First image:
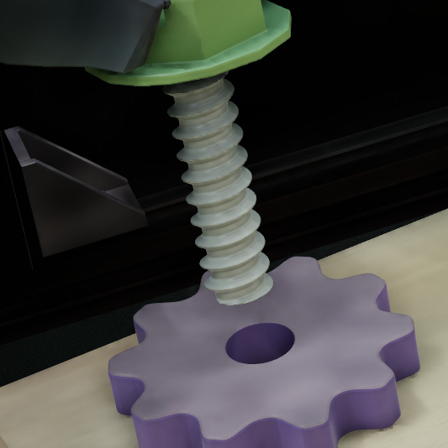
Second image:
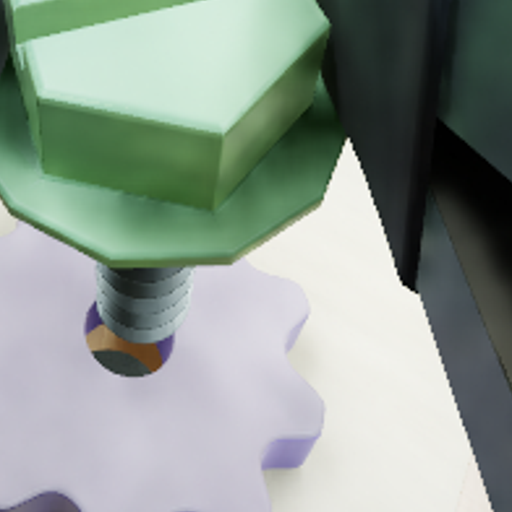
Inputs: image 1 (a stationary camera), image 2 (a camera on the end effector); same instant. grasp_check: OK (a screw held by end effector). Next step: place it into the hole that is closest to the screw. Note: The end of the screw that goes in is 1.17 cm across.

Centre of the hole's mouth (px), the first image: [259, 342]
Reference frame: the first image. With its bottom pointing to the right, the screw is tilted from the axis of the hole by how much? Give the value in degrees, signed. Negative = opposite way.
0
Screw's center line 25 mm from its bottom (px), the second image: [143, 198]
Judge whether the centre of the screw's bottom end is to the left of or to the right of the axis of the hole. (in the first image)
Left
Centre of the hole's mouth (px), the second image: [129, 330]
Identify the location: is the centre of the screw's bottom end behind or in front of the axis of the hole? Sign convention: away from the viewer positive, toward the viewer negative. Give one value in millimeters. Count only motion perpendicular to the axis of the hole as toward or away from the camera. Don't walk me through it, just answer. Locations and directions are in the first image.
+1.3
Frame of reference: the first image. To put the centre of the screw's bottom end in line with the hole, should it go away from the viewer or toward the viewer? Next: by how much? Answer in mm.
1.3 mm toward
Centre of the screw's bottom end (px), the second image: [138, 300]
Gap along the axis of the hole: 10.0 mm
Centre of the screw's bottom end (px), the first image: [243, 292]
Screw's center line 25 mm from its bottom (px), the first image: [216, 159]
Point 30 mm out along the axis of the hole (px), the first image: [231, 198]
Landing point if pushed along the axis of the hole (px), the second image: [127, 342]
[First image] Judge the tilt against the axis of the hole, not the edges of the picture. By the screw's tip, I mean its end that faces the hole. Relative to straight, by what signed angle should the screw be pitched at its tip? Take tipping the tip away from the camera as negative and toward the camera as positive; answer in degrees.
-10°
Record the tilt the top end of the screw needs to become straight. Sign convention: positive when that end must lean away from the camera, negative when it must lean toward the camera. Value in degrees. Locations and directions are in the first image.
-10°
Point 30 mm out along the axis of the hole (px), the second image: [168, 192]
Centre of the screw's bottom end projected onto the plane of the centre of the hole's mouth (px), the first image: [253, 339]
